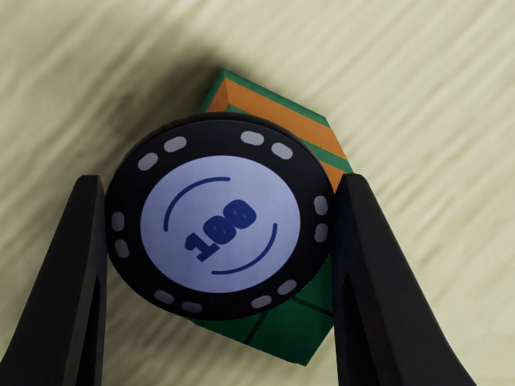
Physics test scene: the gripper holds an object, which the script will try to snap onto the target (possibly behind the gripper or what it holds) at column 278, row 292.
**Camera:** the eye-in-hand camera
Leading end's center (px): [219, 217]
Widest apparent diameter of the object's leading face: 231 px
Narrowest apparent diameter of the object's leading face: 198 px
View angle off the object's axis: 31.1 deg
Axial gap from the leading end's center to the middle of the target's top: 1.4 mm
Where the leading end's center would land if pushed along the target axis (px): [219, 213]

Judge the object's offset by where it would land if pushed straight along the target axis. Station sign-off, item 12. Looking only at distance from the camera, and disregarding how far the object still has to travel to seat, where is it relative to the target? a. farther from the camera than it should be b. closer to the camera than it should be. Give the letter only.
b

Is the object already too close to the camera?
Yes

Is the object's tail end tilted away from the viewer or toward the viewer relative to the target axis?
Away

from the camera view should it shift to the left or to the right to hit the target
to the right

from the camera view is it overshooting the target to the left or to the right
to the left

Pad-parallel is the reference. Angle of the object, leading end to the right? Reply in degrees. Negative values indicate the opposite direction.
-0.3

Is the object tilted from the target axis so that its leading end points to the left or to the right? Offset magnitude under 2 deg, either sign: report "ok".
ok
